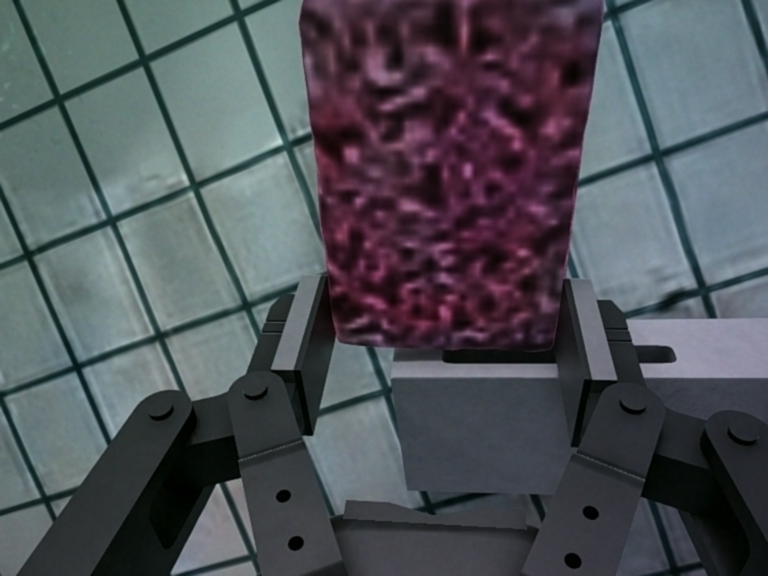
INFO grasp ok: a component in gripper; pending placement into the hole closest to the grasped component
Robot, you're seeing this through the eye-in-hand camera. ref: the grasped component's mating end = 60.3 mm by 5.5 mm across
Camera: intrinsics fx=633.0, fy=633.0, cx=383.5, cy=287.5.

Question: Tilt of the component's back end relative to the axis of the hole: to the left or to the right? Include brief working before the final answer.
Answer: Leading end at (444, 346)
50 mm back along its center line: (444, 179)
If it were straight, that would be at (432, 187)
The difference has a component of 10.8 px to the right
At about 4.35 px/mm, that's 10.8 / 4.35 = 2.5 mm
Its back end leans asin(2.5 / 50) = 3° that way, so its leading end points to the left
Final answer: right
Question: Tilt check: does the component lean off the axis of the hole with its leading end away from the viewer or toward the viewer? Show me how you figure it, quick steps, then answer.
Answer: If it were straight, the component would be seen about 46° from end-on
It's seen about 51° from end-on
Its back end leans 51 - 46 = 5° away from the viewer, so its leading end points toward the viewer
Final answer: toward
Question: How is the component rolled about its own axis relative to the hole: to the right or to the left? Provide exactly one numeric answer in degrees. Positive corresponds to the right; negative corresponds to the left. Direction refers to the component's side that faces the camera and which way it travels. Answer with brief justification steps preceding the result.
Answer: Across its leading end, its midline runs from (341, 344) to (550, 349)
Matched to the hole, that would run from (342, 343) to (550, 350)
So it's rolled about 1° to the right
Final answer: 1
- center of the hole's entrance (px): (555, 354)
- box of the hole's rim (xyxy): [440, 345, 678, 363]
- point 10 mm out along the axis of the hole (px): (557, 327)
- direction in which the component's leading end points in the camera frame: [0.05, 0.83, 0.56]
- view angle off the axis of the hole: 46°
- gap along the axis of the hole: 3.1 mm
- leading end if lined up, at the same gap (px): (555, 346)
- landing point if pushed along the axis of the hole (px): (444, 354)
